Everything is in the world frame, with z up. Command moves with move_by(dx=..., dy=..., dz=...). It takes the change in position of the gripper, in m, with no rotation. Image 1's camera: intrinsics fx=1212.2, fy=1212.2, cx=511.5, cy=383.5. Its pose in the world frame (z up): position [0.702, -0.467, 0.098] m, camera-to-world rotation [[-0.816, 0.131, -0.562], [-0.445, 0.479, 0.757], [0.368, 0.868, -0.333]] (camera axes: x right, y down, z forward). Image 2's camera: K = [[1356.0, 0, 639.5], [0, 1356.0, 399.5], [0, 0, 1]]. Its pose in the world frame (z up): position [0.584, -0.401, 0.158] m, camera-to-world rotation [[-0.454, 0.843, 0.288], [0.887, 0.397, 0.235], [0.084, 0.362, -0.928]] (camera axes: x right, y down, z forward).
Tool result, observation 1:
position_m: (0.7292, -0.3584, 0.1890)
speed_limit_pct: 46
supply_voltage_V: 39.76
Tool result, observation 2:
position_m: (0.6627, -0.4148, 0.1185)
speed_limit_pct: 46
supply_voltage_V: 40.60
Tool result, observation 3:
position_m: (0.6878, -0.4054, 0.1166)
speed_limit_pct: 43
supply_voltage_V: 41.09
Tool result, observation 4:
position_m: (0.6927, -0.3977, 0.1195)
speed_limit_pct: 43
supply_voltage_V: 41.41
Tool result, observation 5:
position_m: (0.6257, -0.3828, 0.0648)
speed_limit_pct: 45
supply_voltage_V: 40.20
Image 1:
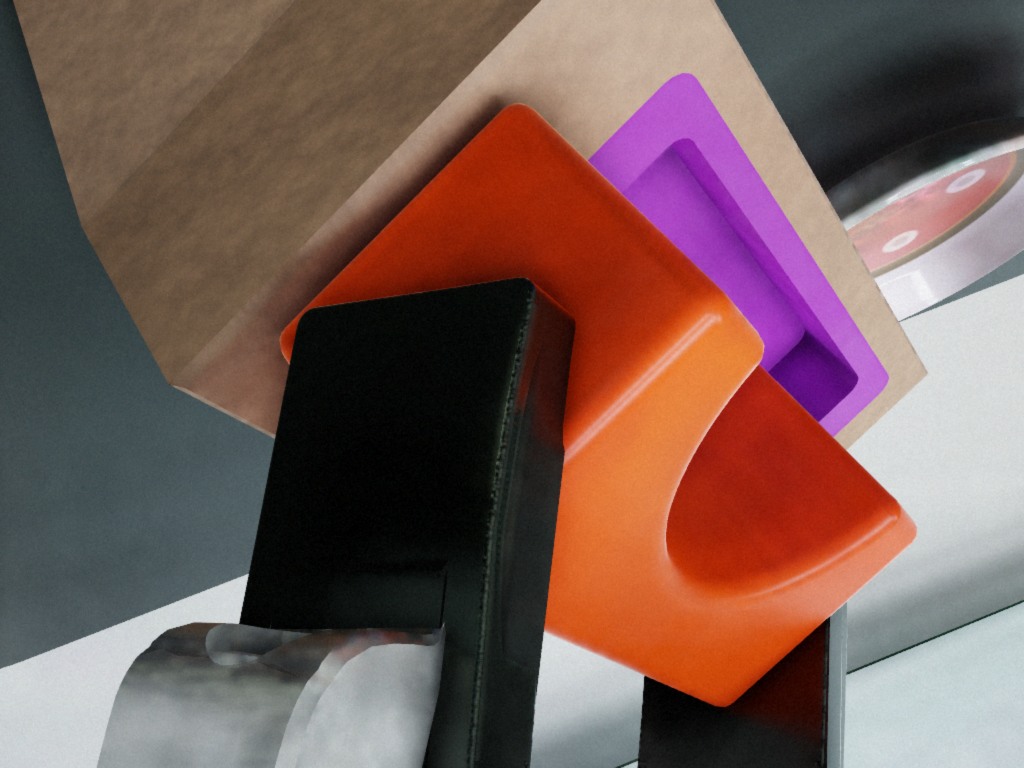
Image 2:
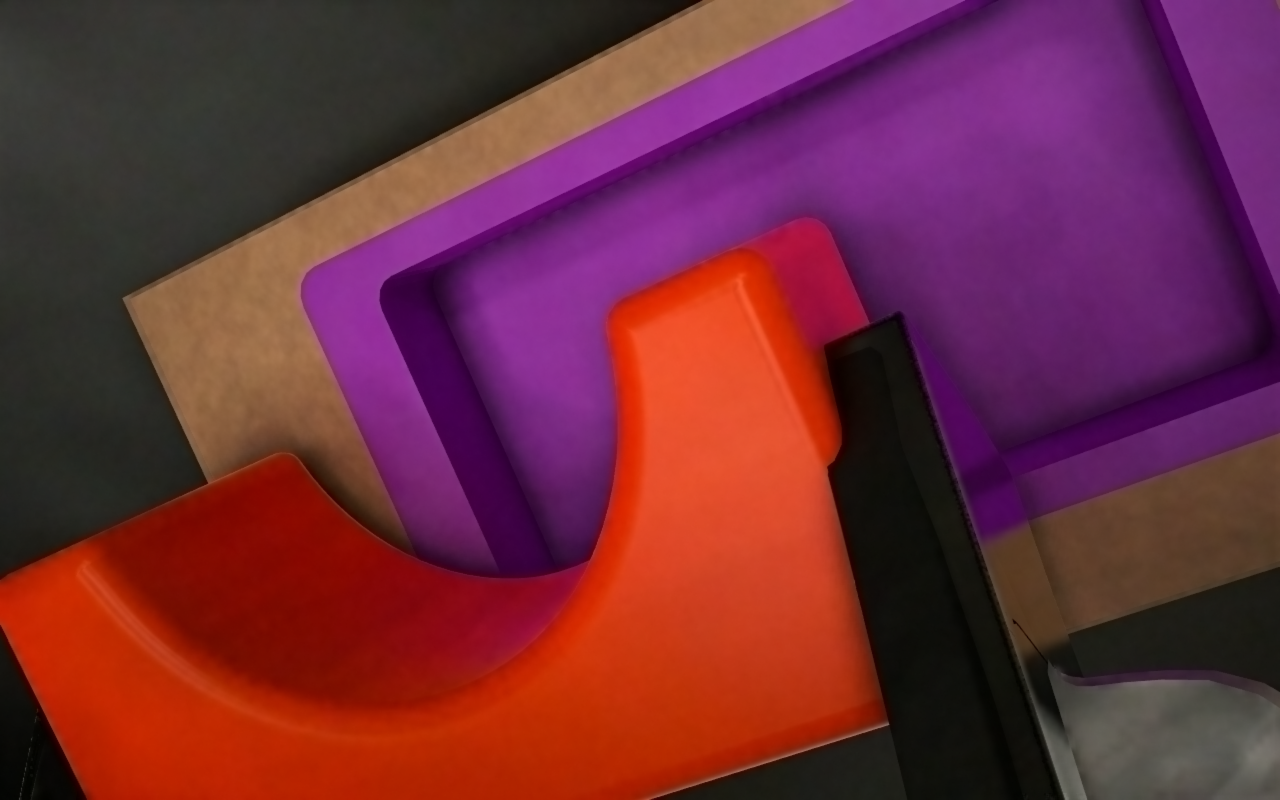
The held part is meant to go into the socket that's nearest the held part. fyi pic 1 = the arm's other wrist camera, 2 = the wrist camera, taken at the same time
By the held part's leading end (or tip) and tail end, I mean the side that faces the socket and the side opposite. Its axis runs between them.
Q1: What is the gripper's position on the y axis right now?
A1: -0.3828
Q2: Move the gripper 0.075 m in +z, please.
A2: move_by(dx=0.0000, dy=0.0000, dz=0.0750)
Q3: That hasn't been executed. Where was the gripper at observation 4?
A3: (0.6927, -0.3977, 0.1195)
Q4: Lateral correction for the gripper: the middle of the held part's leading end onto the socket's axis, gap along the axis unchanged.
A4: move_by(dx=-0.0240, dy=0.0086, dz=0.0036)
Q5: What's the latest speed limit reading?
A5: 45%
